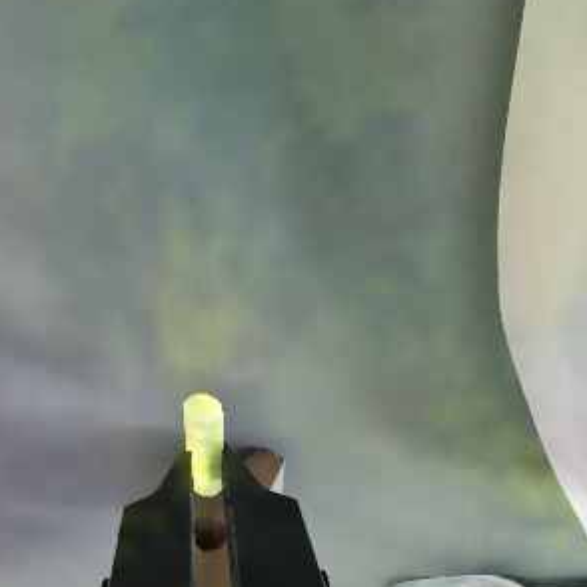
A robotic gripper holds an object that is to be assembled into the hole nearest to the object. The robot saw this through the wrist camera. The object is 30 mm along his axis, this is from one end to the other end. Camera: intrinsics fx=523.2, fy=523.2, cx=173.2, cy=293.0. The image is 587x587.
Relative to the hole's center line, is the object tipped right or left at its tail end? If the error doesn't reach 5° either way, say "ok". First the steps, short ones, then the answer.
Leading end at [207, 485]
20 mm back along its center line: [204, 432]
If it were straight, that would be at [205, 432]
The difference has a component of 0.2 px left
At about 4.35 px/mm, that's 0.2 / 4.35 = 0.0 mm
Its tail end leans asin(0.0 / 20) = 0° that way
=> ok
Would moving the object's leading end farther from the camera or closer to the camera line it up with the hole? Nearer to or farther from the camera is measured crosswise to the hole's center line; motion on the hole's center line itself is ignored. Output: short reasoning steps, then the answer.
Leading end at [207, 485], hole at [208, 533]
Gap along the axis ≈ 19.0 mm
Pushed straight in, it lands at [209, 527]
Its miss has a component of 5.6 px farther from the camera
Scale that way ≈ 3.49 px/mm
Offset = 5.6 / 3.49 = 1.6 mm
=> Closer
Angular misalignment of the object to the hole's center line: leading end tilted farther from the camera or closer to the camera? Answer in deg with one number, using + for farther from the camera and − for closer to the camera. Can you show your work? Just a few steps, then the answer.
If it were straight, the object would be seen about 35° from end-on
It's seen about 35° from end-on
Its tail end leans 35 - 35 = 0°
=> 0
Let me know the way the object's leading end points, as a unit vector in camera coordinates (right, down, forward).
[0.07, 0.82, 0.57]
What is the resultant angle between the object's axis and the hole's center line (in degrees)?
1°
